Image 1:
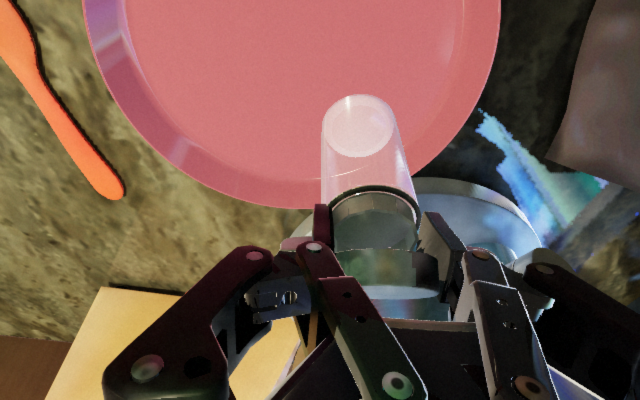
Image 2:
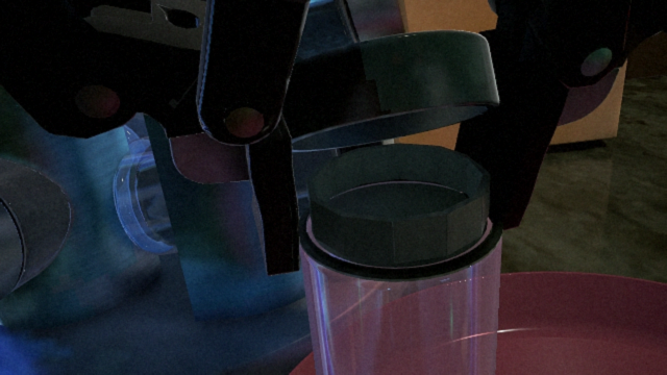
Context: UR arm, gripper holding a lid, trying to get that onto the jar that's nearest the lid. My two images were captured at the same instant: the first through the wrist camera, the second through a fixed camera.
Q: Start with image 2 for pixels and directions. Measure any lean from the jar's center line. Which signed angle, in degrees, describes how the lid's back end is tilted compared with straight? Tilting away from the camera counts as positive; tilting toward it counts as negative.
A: +26°

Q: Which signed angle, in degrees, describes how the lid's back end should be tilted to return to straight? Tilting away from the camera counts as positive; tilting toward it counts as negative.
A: -26°

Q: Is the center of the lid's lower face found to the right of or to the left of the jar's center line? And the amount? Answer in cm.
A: 0.15 cm left

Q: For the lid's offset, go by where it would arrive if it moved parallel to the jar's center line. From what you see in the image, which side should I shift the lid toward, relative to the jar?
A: The right

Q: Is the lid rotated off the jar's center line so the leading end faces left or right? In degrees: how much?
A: 8 deg right

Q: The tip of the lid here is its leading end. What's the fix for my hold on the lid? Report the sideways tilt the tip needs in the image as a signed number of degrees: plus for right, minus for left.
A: -8°
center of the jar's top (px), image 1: [372, 241]
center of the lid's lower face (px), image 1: [380, 260]
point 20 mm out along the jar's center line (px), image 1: [377, 281]
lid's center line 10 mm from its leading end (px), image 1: [380, 286]
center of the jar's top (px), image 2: [396, 176]
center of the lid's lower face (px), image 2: [386, 130]
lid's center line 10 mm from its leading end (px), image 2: [377, 80]
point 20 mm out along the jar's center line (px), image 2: [392, 81]
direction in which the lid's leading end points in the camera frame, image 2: [0.18, 0.98, -0.02]
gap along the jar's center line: 1.07 cm
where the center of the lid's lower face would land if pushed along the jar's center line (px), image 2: [388, 179]
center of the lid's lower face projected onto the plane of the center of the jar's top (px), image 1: [377, 240]

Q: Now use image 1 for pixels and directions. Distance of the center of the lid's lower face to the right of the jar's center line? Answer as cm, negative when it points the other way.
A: 0.19

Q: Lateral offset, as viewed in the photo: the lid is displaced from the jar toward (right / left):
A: Right

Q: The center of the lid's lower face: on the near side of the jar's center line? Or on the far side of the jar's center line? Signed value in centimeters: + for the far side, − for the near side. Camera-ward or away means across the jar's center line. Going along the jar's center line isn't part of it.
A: -0.02

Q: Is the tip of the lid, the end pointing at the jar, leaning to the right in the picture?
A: Yes

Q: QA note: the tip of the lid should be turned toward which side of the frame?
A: Left
